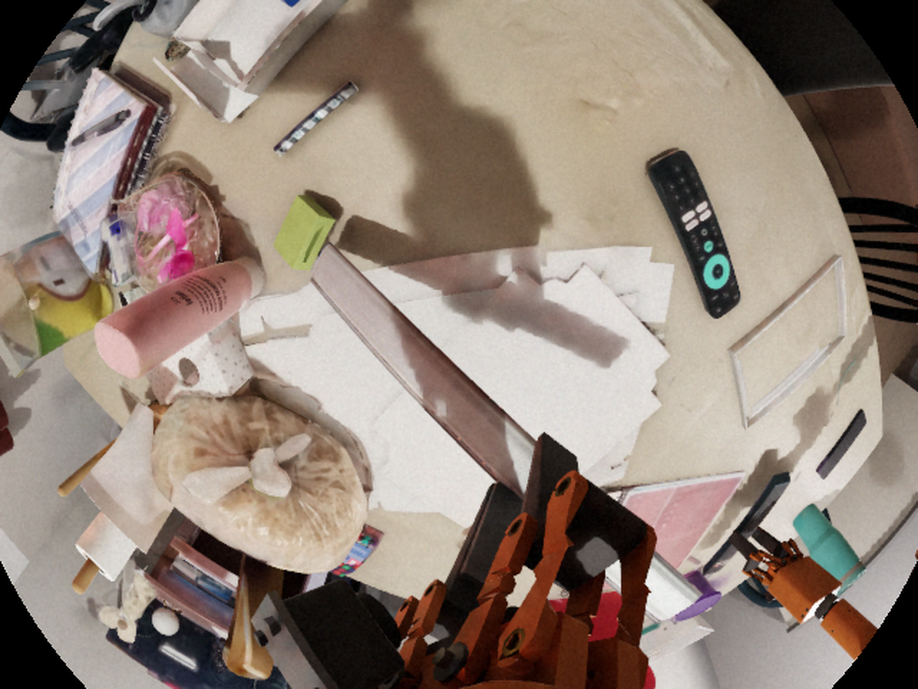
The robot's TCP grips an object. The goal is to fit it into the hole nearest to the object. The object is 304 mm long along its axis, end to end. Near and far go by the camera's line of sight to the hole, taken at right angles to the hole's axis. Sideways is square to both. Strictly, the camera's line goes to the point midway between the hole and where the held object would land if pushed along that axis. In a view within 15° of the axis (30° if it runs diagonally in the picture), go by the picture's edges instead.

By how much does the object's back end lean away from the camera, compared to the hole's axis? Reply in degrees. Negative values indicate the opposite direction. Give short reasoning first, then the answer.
Leading end at x=318, y=261
50 mm back along its center line: x=358, y=304
If it were straight, that would be at x=359, y=304
The difference has a component of 1.4 px towards the camera
At about 0.92 px/mm, that's 1.4 / 0.92 = 1.5 mm
Its back end leans asin(1.5 / 50) = 2° that way, so its leading end points away from the camera
=> -2
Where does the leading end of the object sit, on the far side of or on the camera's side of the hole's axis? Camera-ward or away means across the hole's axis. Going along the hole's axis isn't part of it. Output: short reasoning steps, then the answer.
Leading end at x=318, y=261, hole at x=312, y=244
Gap along the axis ≈ 29.1 mm
Pushed straight in, it lands at x=300, y=241
Its miss has a component of 10.7 px towards the camera
Scale that way ≈ 0.95 px/mm
Offset = 10.7 / 0.95 = 11.3 mm
=> Camera's side
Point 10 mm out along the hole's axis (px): x=318, y=250
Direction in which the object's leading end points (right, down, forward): [-0.69, -0.64, 0.33]
